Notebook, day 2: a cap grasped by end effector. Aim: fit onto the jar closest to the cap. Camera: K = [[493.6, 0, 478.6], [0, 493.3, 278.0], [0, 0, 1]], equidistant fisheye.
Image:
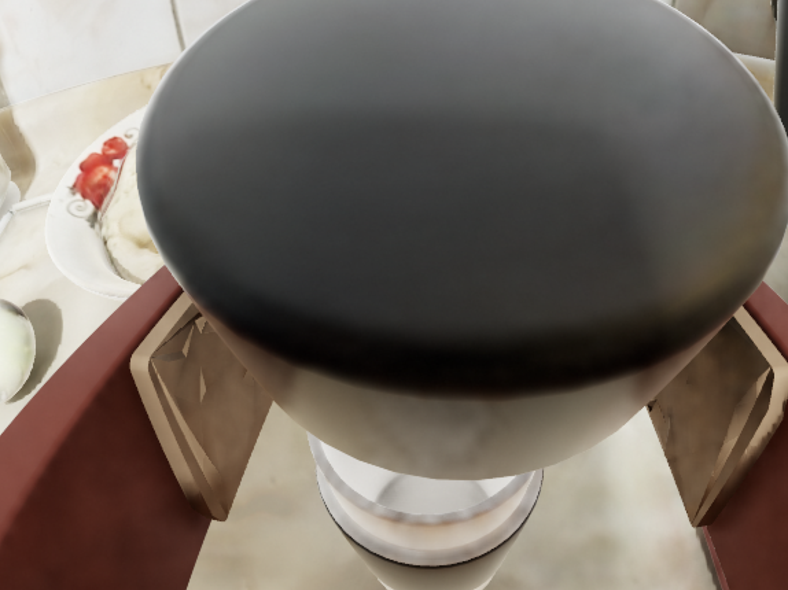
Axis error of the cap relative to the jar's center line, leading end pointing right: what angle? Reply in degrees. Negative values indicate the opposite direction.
0
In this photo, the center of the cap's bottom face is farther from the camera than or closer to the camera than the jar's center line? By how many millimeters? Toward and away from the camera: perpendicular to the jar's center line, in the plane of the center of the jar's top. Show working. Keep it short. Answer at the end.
Leading end at [461, 238], jar at [426, 404]
Gap along the axis ≈ 38.7 mm
Pushed straight on, it lands at [455, 414]
Its miss has a component of 10.9 px closer to the camera
Scale that way ≈ 5.2 px/mm
Offset = 10.9 / 5.2 = 2.1 mm
So: 2.1 mm closer
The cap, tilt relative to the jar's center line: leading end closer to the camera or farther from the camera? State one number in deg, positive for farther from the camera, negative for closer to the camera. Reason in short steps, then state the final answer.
Leading end at [461, 238]
20 mm back along its center line: [470, 75]
If it were straight, that would be at [469, 55]
The difference has a component of 15.9 px closer to the camera
At about 4.53 px/mm, that's 15.9 / 4.53 = 3.5 mm
Its tail end leans asin(3.5 / 20) = 10° that way, so its leading end points farther from the camera
So: 10
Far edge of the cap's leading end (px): [456, 98]
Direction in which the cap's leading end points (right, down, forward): [-0.06, 0.56, 0.83]
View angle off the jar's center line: 29 degrees
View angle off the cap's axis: 39 degrees
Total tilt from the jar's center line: 10 degrees
